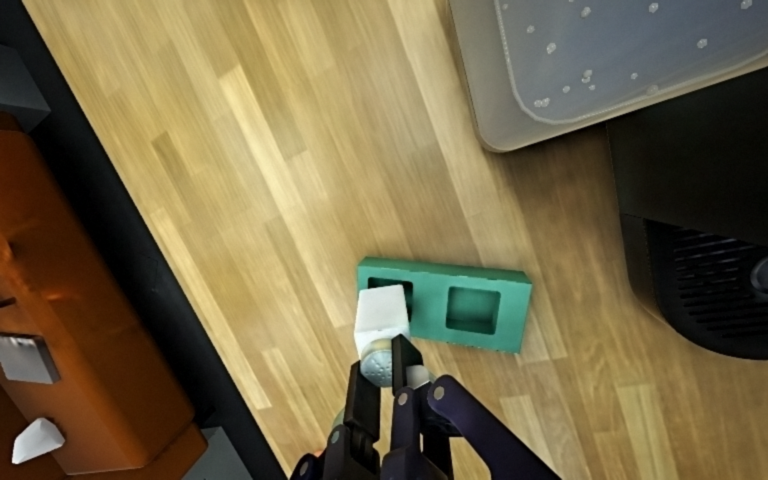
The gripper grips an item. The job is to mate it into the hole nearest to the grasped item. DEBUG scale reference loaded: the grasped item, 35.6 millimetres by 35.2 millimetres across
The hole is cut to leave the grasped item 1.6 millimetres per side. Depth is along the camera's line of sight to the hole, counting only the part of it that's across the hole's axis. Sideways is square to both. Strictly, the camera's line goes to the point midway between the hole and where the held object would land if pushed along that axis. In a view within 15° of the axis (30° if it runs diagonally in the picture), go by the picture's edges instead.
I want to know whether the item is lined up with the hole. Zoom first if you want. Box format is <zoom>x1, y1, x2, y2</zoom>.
<zoom>280, 230, 450, 400</zoom>
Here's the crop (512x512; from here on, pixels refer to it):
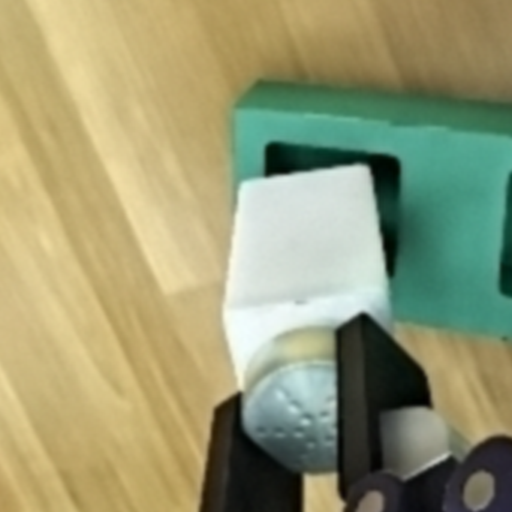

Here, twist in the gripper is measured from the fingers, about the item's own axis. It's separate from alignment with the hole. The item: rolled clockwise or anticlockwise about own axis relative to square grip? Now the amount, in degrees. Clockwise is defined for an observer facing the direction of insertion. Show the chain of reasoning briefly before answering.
Across its leading end, its midline runs from [250, 231] to [377, 213]
Square in the fingers, that would run from [264, 256] to [364, 187]
So it's rolled about 31° clockwise
So: 31° clockwise

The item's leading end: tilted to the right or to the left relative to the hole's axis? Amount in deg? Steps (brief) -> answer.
Leading end at [313, 222]
50 mm back along its center line: [316, 362]
If it were straight, that would be at [259, 335]
The difference has a component of 63.5 px to the right
At about 4.67 px/mm, that's 63.5 / 4.67 = 13.6 mm
Its rear end leans asin(13.6 / 50) = 16° that way, so its leading end points to the left
So: 16° left

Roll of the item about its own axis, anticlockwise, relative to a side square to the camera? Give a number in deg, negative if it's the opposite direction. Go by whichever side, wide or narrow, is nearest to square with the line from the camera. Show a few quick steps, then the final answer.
Across its leading end, its midline runs from [250, 231] to [377, 213]
Square to the camera, that would run from [249, 224] to [377, 221]
So it's rolled about 8° anticlockwise
So: 8

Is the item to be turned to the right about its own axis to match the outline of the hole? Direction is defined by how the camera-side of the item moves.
yes

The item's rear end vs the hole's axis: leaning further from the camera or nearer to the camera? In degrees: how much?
1° further

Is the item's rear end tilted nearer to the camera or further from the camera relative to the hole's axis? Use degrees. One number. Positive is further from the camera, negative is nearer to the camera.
1
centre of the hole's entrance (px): [329, 210]
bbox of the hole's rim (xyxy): [264, 140, 401, 280]
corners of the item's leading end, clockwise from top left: [238, 178], [369, 159], [384, 265], [261, 281]
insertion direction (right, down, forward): [0.23, -0.25, 0.94]
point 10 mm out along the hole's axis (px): [322, 228]
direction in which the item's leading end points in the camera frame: [-0.01, -0.37, 0.93]
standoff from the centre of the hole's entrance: 6.8 mm
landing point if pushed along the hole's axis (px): [318, 211]
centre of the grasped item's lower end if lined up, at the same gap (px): [324, 222]
